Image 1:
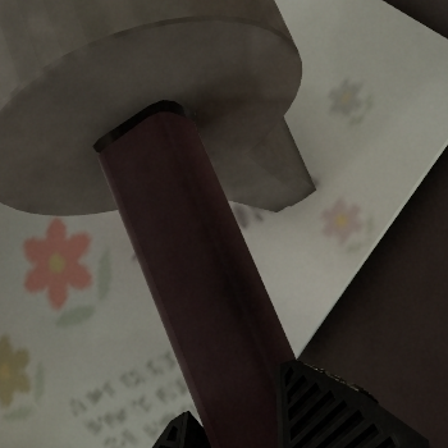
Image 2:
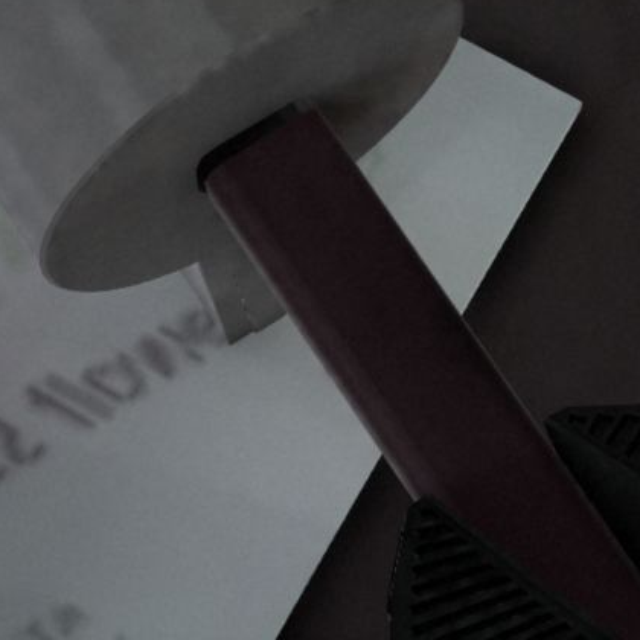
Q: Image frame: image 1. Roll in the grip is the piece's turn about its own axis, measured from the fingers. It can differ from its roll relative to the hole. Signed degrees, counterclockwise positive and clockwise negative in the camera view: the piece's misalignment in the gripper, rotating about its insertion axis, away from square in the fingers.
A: 8°

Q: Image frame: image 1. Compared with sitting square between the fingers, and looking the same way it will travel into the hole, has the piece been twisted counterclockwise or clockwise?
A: counterclockwise

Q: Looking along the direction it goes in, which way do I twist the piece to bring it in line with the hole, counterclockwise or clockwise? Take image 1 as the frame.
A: Twist it 5° clockwise.
